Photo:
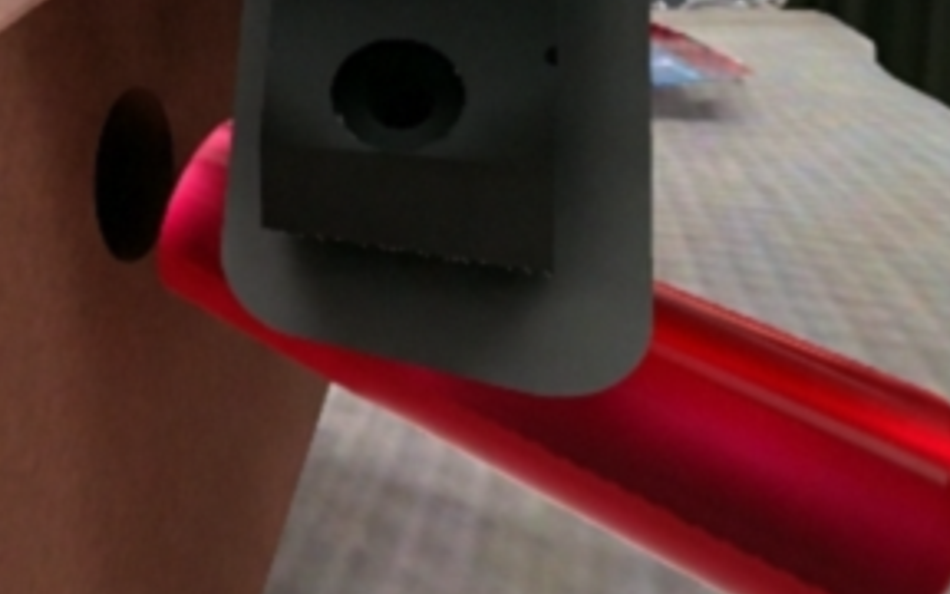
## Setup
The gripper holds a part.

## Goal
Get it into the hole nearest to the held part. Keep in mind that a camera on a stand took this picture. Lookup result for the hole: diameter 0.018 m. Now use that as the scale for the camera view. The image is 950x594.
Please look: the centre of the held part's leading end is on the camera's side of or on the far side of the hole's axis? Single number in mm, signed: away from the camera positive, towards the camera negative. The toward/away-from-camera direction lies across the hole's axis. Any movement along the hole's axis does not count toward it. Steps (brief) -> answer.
Leading end at (207, 203), hole at (137, 173)
Gap along the axis ≈ 8.6 mm
Pushed straight in, it lands at (121, 191)
Its miss has a component of 14.5 px towards the camera
Scale that way ≈ 4.49 px/mm
Offset = 14.5 / 4.49 = 3.2 mm
So: -3.2

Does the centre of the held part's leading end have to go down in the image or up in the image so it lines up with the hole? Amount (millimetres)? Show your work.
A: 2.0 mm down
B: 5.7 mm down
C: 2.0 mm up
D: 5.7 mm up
Leading end at (207, 203), hole at (137, 173)
Gap along the axis ≈ 8.6 mm
Pushed straight in, it lands at (121, 191)
Its miss has a component of 19.8 px down in the image
Scale that way ≈ 10.03 px/mm
Offset = 19.8 / 10.03 = 2.0 mm
So: C

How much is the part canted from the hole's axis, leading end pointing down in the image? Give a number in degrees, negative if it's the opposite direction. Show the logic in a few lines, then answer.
Leading end at (207, 203)
30 mm back along its center line: (639, 406)
If it were straight, that would be at (668, 267)
The difference has a component of 145.6 px down in the image
At about 16.04 px/mm, that's 145.6 / 16.04 = 9.1 mm
Its tail end leans asin(9.1 / 30) = 18° that way, so its leading end points up in the image
So: -18

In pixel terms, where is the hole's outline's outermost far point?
(173, 178)

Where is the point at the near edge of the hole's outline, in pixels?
(94, 167)

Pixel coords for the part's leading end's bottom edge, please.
(173, 288)

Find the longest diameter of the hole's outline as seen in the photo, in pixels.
178 px

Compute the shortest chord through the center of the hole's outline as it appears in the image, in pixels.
78 px

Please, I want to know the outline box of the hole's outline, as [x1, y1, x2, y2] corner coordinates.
[94, 85, 173, 263]

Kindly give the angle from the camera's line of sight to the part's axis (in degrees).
71 deg

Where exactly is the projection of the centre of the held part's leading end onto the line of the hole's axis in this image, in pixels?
(221, 183)
